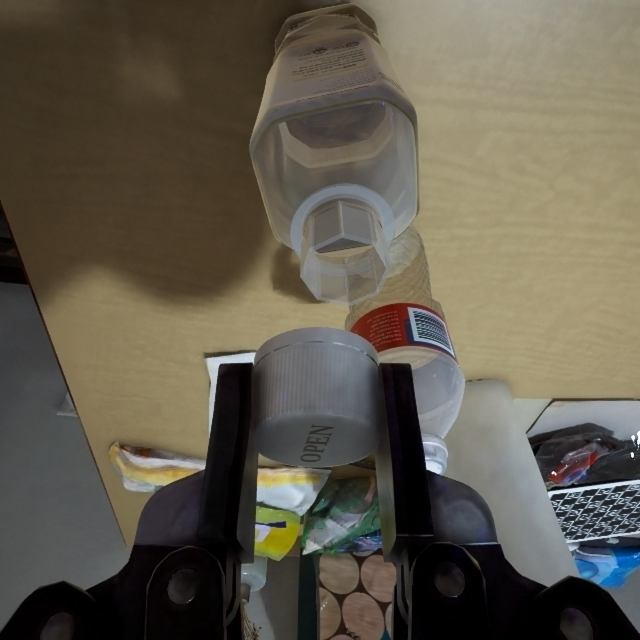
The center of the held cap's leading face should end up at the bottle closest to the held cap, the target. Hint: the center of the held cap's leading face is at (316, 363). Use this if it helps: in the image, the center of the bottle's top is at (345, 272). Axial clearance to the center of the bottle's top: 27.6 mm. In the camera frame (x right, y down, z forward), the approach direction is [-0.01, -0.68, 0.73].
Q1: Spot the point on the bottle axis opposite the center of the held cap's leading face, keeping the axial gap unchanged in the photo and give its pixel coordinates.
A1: (351, 342)

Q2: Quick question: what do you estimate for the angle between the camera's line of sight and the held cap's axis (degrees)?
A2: 58 degrees

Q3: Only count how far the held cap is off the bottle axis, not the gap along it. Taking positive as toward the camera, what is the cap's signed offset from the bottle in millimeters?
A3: -7.3 mm

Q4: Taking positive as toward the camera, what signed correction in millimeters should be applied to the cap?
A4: +7.3 mm

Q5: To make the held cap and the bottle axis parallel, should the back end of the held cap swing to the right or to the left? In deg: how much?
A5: Right, 1 degree

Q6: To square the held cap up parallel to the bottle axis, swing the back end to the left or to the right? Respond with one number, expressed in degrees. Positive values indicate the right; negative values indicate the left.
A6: 1

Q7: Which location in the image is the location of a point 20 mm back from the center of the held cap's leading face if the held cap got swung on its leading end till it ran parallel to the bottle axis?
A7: (316, 432)

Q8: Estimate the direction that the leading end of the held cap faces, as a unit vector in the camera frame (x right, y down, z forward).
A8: [0.00, -0.79, 0.61]

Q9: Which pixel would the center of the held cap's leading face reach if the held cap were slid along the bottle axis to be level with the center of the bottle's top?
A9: (316, 293)

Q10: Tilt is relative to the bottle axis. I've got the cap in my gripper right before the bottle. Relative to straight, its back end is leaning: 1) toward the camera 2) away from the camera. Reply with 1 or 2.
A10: 2

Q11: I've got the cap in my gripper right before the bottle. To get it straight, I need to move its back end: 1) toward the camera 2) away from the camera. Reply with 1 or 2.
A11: 1
